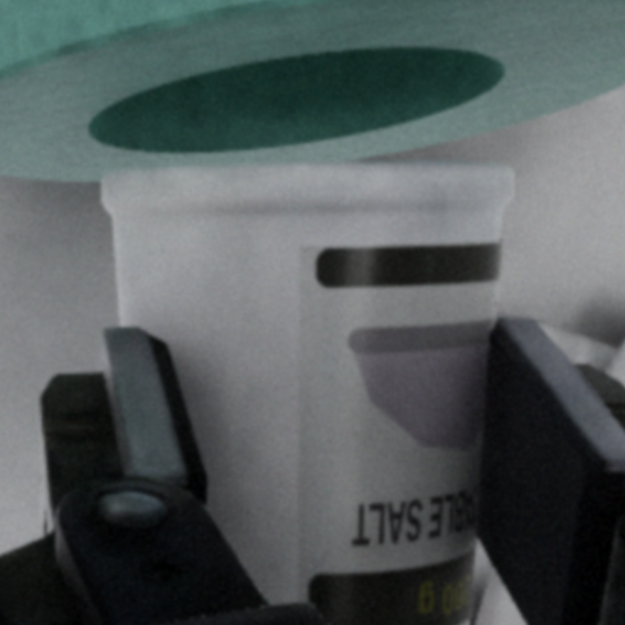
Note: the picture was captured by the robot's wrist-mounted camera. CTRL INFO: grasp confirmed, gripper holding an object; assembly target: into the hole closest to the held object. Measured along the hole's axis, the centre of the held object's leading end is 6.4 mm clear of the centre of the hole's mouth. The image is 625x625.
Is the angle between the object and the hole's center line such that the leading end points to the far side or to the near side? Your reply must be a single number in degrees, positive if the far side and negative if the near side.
-9
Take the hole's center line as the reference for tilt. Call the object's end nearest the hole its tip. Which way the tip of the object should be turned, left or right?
It should be turned to the left.
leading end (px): (304, 164)
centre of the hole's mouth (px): (292, 106)
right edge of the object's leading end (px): (513, 162)
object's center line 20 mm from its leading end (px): (301, 346)
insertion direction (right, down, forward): [-0.11, -0.99, 0.02]
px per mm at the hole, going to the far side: 1.9
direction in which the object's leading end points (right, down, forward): [-0.01, -0.99, -0.15]
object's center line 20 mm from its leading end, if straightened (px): (324, 346)
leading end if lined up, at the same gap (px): (298, 164)
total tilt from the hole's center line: 11°
